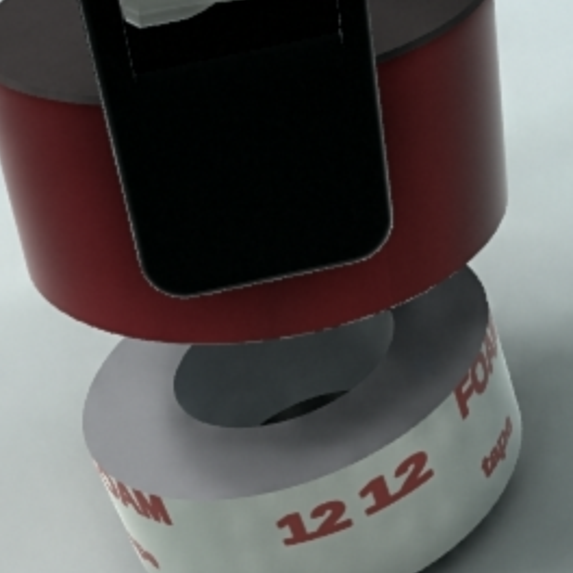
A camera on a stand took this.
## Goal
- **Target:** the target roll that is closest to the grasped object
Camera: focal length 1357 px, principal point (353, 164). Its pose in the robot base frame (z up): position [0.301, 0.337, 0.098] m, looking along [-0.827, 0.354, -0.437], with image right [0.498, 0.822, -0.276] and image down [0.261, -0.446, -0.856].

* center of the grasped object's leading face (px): (268, 208)
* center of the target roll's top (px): (283, 351)
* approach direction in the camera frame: [0.28, 0.86, 0.44]
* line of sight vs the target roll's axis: 57.7°
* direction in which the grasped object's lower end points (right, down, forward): [0.11, 0.89, 0.44]
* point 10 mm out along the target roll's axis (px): (254, 276)
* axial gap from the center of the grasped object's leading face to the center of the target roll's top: 12.9 mm
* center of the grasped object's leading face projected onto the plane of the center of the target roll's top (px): (302, 303)
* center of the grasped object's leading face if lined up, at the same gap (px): (246, 253)
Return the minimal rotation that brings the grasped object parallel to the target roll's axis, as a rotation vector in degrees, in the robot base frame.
[8, -4, 0]
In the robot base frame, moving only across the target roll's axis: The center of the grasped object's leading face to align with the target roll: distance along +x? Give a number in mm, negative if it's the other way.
6.4
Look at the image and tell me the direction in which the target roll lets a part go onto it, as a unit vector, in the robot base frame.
[0.00, 0.00, -1.00]
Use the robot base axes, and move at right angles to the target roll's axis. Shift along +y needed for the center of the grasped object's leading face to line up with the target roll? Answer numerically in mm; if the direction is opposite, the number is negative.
-6.2
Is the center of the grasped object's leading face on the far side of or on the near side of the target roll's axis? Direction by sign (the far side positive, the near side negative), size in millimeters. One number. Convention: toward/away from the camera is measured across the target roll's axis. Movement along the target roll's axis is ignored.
8.0
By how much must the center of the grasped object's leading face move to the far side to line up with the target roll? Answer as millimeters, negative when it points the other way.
-8.0
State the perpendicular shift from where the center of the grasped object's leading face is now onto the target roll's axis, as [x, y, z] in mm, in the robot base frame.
[6.4, -6.2, 0.0]
